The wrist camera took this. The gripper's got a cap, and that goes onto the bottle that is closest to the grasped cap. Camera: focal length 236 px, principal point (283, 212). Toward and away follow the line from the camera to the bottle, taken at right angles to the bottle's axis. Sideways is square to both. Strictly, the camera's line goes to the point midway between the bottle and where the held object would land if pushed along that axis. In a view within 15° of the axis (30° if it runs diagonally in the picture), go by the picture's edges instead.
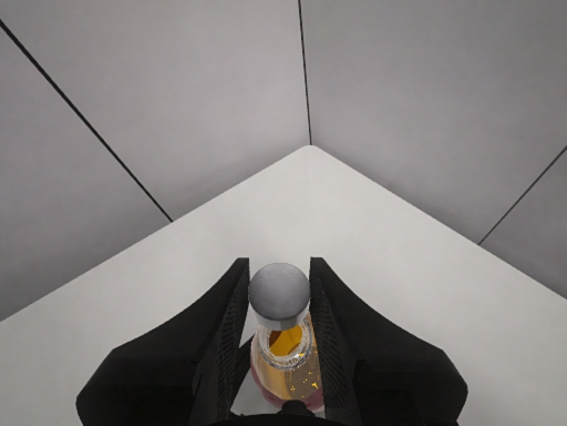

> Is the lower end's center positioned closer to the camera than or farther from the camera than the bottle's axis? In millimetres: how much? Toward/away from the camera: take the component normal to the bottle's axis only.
Farther, 10.3 mm
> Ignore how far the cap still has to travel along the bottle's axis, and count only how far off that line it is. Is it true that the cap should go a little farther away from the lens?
No
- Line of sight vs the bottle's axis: 16°
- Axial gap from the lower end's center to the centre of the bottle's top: 7.6 mm
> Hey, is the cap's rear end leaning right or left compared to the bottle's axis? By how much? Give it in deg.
Right, 11°
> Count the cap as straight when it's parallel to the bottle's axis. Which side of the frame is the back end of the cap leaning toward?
Right
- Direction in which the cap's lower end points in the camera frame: [0.01, 0.73, 0.69]
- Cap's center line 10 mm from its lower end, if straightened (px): (276, 293)
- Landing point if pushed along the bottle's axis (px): (282, 305)
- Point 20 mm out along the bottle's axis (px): (273, 318)
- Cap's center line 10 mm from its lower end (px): (279, 290)
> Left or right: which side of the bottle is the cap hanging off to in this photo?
right
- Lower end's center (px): (280, 300)
